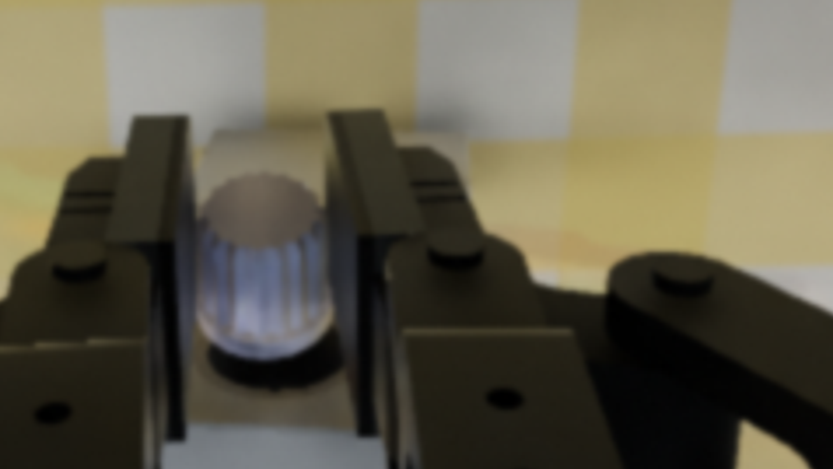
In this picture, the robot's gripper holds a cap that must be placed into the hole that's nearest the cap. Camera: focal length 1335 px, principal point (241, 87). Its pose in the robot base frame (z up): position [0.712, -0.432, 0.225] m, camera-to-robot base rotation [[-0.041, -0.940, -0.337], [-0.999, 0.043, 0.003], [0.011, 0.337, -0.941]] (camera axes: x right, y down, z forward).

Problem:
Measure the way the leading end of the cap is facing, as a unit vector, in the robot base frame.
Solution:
[-0.95, 0.00, -0.30]

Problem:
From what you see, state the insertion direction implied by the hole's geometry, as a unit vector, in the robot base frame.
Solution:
[-1.00, 0.00, 0.00]

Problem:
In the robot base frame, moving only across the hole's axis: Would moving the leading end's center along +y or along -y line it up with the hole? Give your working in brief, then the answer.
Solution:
Move right ≈ 1.5 mm, along [0.00, -1.00, 0.01]
Move to the far side ≈ 0.1 mm, along [0.00, -0.01, -1.00]
y: 1.5 × -1.0 + 0.1 × -0.01 = -1.5 mm
Final answer: -y

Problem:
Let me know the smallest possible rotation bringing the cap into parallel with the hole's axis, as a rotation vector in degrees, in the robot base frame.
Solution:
[0, 17, 0]

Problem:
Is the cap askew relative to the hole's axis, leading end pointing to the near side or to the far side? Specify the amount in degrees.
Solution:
Far side, 17°

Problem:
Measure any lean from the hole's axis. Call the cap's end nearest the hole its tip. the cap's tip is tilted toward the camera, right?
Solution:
no

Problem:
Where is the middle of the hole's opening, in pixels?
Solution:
(278, 351)

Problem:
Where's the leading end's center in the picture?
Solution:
(264, 306)

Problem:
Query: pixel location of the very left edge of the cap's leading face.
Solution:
(196, 308)

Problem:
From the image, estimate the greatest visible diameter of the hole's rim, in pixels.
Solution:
142 px

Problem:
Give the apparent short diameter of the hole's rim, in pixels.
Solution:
74 px

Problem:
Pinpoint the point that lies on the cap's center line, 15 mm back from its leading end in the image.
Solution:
(261, 217)

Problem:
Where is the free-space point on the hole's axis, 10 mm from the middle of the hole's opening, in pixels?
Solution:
(275, 280)

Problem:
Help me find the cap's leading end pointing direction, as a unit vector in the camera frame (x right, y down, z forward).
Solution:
[0.03, 0.80, 0.60]

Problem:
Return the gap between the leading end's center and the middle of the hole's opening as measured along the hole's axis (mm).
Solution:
6.5 mm

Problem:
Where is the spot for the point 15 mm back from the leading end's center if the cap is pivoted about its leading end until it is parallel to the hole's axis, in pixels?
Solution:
(260, 197)

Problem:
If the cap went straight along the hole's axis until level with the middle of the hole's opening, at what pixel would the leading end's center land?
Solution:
(266, 352)

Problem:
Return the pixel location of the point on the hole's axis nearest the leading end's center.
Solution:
(276, 305)
